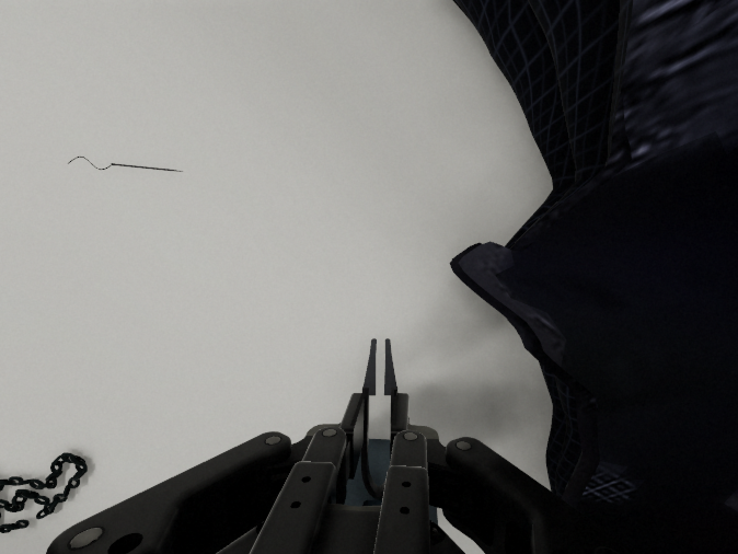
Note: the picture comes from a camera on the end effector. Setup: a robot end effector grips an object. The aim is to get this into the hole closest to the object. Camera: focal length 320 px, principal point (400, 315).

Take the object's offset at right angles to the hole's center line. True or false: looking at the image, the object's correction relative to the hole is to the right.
True
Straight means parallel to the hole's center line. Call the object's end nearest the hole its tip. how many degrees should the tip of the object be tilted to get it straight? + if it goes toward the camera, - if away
-14°
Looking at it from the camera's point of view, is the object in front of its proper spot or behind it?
behind
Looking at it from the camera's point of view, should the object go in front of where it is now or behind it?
front
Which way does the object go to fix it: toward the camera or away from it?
Toward the camera, 7.5 mm.
